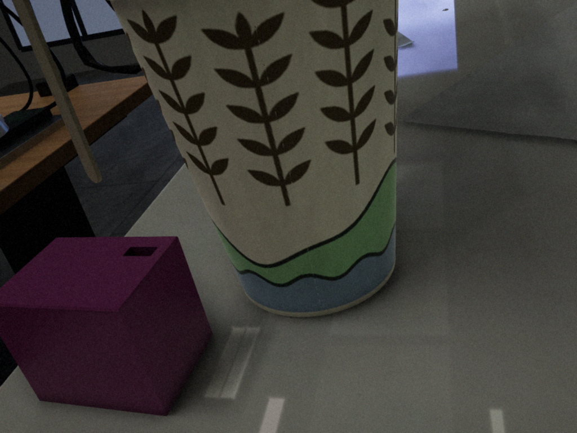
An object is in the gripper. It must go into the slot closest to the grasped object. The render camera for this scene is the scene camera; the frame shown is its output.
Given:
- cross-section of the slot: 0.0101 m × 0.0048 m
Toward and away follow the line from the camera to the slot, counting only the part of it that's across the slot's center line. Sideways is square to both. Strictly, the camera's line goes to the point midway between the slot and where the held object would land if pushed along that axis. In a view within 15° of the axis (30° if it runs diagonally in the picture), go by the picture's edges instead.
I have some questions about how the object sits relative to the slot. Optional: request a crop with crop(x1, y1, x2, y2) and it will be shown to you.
crop(10, 90, 260, 340)
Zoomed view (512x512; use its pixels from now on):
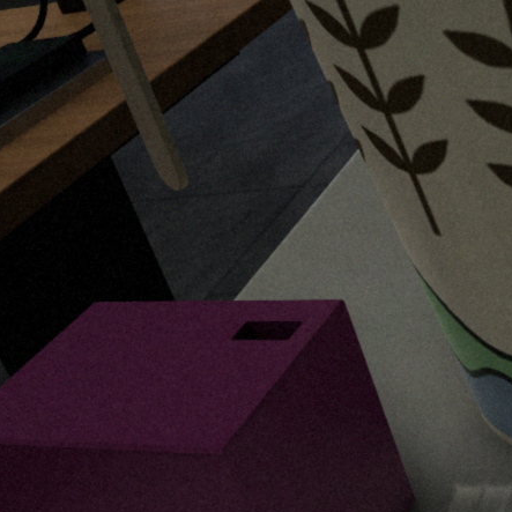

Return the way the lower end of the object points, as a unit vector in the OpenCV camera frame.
[0.20, 0.85, 0.49]

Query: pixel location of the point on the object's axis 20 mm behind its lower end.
[120, 50]

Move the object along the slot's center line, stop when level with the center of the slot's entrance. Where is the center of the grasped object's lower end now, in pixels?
[242, 340]

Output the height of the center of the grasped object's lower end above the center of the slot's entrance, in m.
0.0255 m

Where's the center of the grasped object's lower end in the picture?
[178, 188]

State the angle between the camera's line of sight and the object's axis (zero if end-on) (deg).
69.7°

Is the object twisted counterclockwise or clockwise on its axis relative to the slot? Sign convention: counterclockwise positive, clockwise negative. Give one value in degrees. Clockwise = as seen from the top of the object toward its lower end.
-25.9

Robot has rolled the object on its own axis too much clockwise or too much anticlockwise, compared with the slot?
clockwise

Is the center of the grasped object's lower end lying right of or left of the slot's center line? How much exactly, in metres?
Left, 0.0037 m

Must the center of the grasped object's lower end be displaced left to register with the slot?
No

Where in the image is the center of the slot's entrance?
[266, 330]
